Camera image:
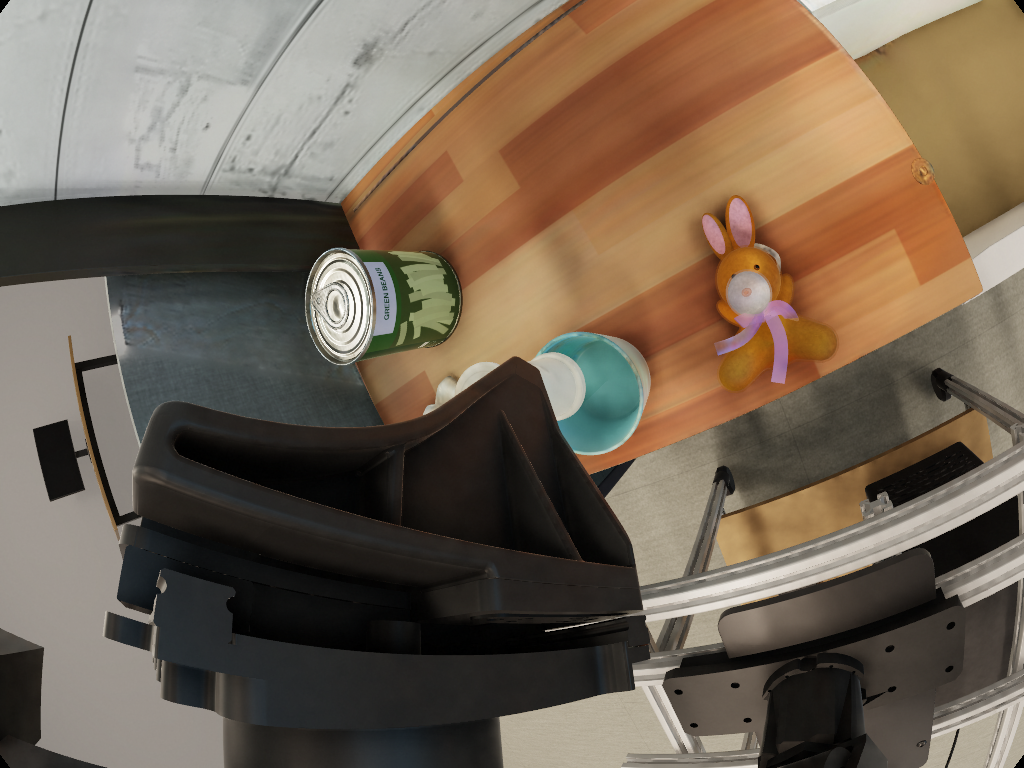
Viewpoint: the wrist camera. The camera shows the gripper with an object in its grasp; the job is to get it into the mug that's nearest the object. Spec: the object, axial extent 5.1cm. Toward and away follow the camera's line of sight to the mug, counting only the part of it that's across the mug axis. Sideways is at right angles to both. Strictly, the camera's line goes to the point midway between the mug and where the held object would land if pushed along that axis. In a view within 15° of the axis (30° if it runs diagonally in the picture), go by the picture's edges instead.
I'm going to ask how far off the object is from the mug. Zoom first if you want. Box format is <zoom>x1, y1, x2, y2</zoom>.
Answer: <zoom>450, 240, 690, 480</zoom>
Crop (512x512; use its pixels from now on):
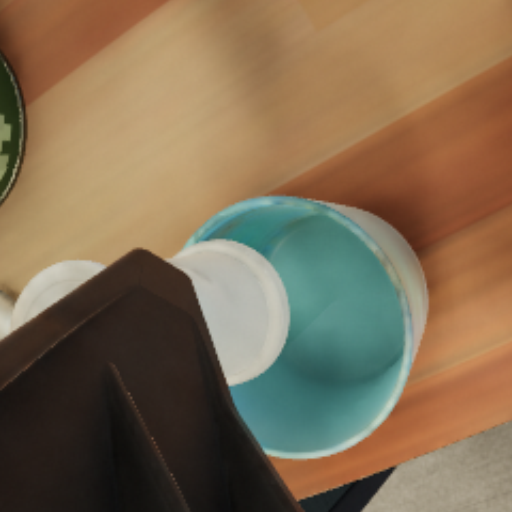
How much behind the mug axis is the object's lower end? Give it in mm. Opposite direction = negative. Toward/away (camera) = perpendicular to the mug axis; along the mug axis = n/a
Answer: 2
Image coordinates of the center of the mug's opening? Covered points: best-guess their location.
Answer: (280, 331)
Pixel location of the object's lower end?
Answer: (225, 311)
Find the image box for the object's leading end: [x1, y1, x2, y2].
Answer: [163, 239, 290, 382]
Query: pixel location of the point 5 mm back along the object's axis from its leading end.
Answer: (213, 314)
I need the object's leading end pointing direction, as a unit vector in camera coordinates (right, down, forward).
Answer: [0.54, -0.13, 0.83]
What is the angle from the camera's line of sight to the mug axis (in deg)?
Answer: 26
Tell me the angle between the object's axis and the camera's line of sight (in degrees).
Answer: 28
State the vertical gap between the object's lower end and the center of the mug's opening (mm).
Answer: 14
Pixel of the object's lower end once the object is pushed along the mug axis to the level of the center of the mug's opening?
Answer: (253, 298)
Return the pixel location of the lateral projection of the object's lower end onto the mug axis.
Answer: (253, 347)
